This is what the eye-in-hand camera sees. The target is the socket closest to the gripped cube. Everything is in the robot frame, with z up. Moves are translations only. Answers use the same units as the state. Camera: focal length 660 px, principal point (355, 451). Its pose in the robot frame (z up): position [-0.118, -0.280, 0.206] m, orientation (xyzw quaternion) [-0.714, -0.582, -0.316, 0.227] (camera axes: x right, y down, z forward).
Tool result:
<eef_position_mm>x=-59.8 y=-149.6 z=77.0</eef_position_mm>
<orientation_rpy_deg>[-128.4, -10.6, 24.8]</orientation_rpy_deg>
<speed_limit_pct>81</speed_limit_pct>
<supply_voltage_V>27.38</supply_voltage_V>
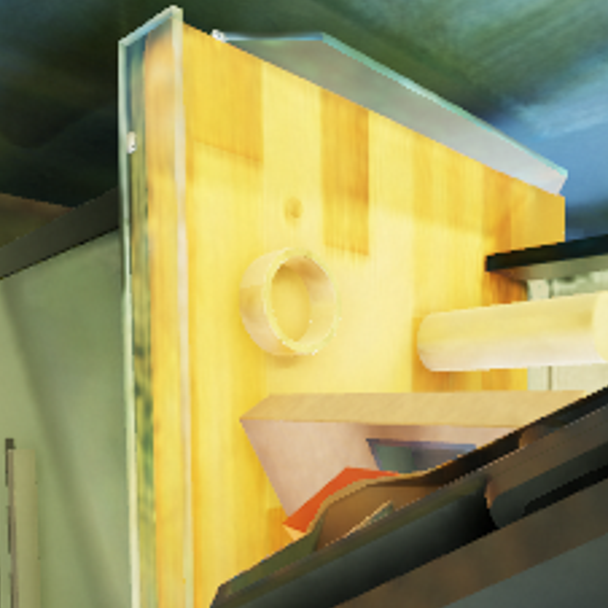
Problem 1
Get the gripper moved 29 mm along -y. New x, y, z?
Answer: x=-59.8 y=-178.6 z=77.0
